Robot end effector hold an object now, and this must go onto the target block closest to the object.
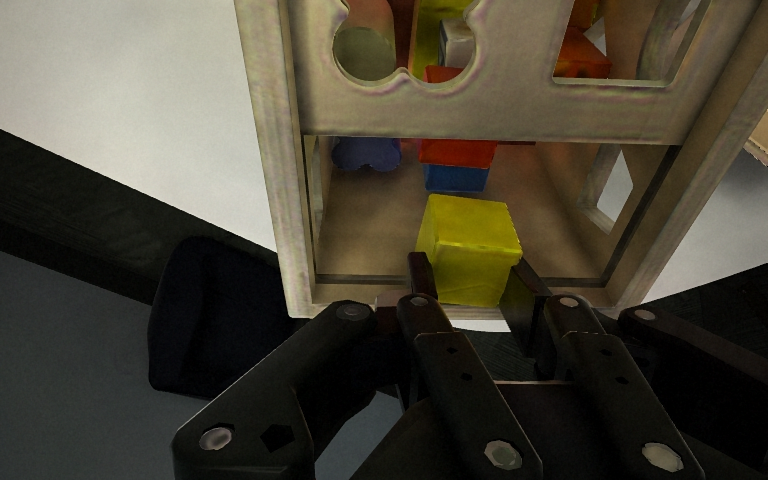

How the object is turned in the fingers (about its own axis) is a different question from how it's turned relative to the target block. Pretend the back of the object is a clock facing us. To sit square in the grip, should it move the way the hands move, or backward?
It should move backward, 7°.
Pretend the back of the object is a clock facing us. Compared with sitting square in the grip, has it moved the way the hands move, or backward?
It has moved the way the hands move, 7°.
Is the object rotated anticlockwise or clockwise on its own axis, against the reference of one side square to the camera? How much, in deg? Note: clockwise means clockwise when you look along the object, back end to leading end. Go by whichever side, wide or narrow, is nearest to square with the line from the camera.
clockwise, 23°
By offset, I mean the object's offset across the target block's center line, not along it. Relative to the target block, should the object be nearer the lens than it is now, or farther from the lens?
Farther
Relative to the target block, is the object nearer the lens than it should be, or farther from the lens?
Nearer
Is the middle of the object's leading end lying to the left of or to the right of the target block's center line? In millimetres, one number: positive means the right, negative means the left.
-5.9
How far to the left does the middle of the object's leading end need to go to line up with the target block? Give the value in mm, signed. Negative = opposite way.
-5.9
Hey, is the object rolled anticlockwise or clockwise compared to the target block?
clockwise
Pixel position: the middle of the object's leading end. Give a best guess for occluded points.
[458, 227]
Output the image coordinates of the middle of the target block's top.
[459, 167]
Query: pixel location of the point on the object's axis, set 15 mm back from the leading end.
[463, 253]
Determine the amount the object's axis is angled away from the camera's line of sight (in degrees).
41°
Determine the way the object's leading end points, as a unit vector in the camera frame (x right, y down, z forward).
[0.00, -0.66, 0.75]
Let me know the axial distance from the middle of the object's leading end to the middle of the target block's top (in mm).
44.5 mm
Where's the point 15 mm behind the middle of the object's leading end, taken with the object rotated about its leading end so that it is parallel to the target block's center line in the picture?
[463, 253]
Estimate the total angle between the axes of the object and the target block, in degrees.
0°
